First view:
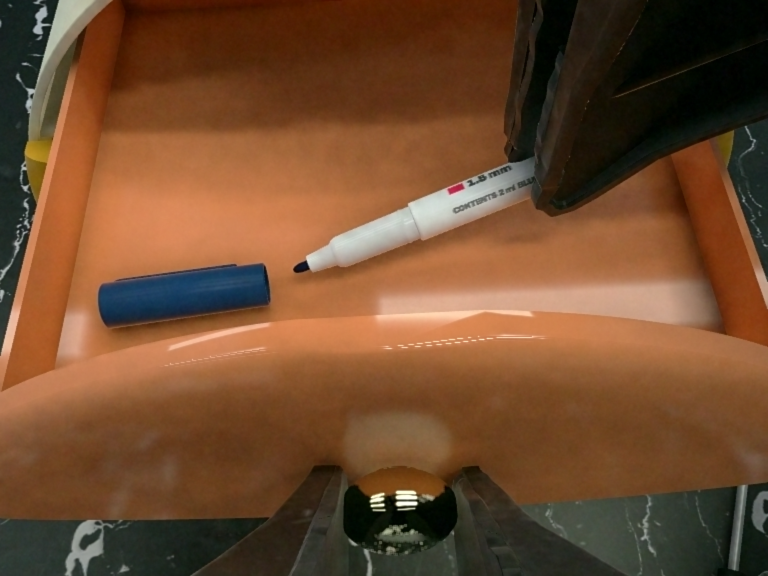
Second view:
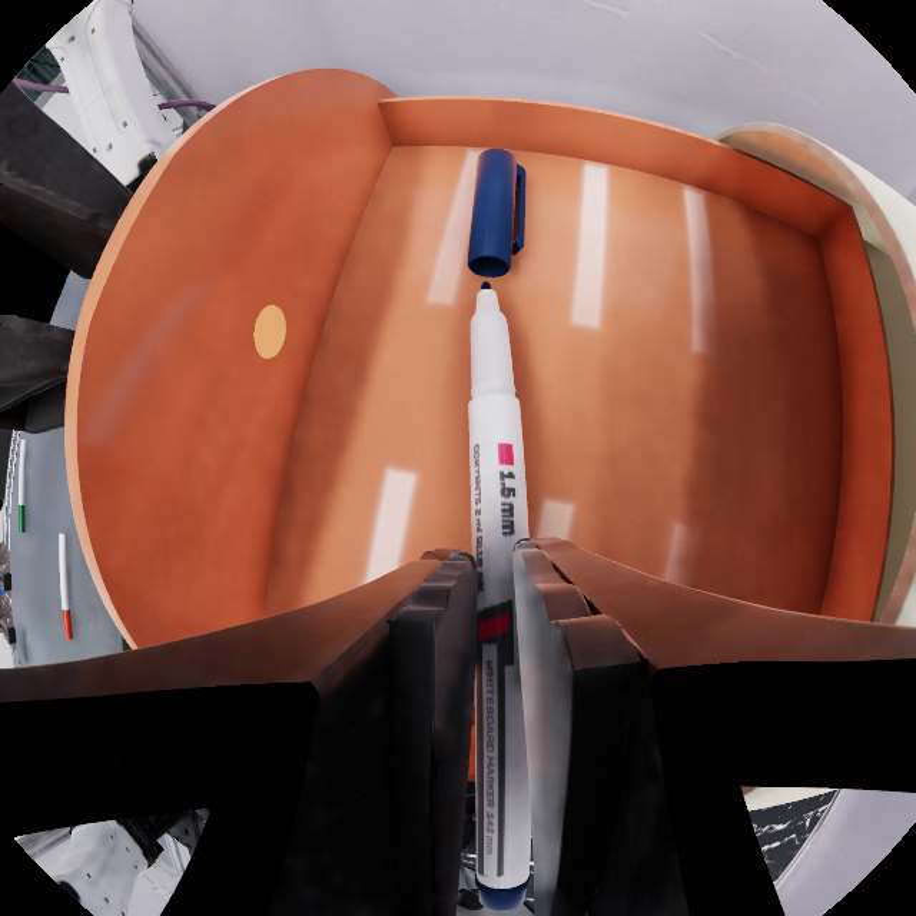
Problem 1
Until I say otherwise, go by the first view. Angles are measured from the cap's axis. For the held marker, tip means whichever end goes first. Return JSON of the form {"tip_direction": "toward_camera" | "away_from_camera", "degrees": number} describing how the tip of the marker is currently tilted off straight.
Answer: {"tip_direction": "away_from_camera", "degrees": 7}
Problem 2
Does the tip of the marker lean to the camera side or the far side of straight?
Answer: It leans to the far side, by 7°.
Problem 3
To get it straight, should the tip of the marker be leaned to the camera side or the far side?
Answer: Lean it 7° to the camera side.
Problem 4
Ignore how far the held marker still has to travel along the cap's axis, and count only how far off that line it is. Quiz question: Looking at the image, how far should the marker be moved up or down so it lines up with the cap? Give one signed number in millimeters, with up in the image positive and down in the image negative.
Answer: -2.5 mm
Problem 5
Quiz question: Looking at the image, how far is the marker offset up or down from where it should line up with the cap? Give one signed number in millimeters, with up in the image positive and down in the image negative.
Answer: +2.5 mm
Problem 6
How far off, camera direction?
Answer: 4.0 mm too close to the camera.
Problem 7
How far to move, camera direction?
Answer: 4.0 mm away from the camera.
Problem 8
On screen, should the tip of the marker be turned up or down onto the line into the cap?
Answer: up
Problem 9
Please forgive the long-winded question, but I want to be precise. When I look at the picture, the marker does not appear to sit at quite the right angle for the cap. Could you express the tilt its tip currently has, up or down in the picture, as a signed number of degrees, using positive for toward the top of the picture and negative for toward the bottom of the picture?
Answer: -14°
